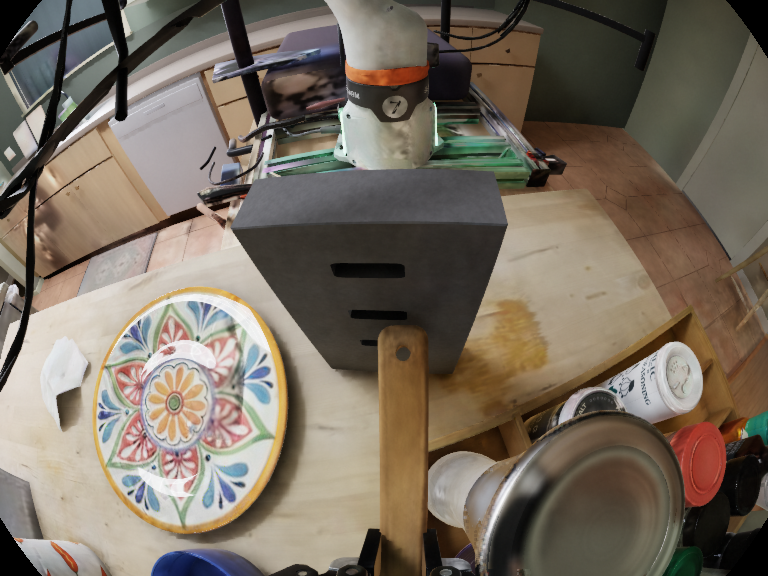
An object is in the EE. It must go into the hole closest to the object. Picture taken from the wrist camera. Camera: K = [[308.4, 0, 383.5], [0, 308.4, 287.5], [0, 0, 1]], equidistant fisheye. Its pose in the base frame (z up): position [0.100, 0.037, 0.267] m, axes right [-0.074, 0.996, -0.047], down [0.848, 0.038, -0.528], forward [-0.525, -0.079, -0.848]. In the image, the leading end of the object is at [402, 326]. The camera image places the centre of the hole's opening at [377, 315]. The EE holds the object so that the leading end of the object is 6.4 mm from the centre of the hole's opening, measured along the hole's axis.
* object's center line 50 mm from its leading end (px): [403, 420]
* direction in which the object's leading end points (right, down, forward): [0.01, -0.91, 0.41]

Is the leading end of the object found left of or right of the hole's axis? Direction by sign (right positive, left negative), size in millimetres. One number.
14.2

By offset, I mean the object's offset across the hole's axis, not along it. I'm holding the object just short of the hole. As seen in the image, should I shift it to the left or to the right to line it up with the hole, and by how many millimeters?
To the left, 14.2 mm

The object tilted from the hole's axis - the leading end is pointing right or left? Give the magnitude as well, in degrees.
left, 4 degrees

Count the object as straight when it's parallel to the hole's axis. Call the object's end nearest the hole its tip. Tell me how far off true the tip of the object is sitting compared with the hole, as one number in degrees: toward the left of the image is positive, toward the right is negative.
4°

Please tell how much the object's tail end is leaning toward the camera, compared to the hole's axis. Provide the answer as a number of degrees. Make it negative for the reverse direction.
-8

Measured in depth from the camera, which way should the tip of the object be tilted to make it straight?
Away from the camera

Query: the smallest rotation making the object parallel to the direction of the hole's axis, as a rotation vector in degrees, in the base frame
[0, -8, -3]

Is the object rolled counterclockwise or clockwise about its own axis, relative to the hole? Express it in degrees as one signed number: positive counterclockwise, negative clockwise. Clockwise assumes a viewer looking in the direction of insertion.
1
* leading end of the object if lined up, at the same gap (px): [376, 325]

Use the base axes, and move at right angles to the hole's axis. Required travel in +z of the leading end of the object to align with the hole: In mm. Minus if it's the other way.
-0.3

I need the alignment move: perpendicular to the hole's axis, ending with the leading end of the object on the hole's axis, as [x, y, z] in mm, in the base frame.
[0.0, -14.2, -0.3]

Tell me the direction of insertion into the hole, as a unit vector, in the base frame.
[-1.00, 0.00, 0.00]
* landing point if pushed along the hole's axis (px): [403, 316]
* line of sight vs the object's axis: 73 degrees
